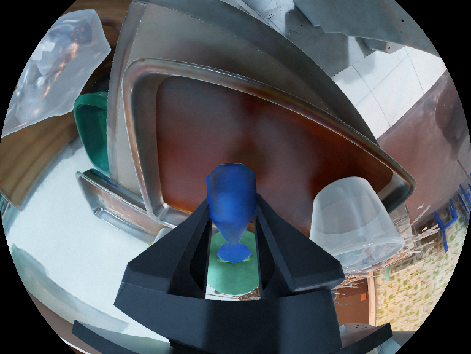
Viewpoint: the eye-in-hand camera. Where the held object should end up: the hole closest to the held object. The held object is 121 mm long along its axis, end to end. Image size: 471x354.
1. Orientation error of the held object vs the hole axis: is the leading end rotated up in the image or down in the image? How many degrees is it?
down, 9 deg
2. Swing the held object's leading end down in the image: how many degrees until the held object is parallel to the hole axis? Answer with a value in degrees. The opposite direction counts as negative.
-9
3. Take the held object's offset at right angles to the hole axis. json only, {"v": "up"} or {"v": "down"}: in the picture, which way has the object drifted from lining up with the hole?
{"v": "down"}
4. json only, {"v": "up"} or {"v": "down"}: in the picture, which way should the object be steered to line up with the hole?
{"v": "up"}
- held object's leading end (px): [234, 261]
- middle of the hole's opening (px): [234, 259]
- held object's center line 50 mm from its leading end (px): [233, 239]
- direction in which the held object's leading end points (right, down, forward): [0.01, 0.79, 0.62]
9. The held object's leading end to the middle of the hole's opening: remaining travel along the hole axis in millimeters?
Hard to tell from nearly end-on: roughly 0 to 17 mm. A side view would settle it.
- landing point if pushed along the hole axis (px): [234, 263]
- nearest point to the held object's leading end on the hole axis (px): [234, 258]
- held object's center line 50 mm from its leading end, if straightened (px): [233, 247]
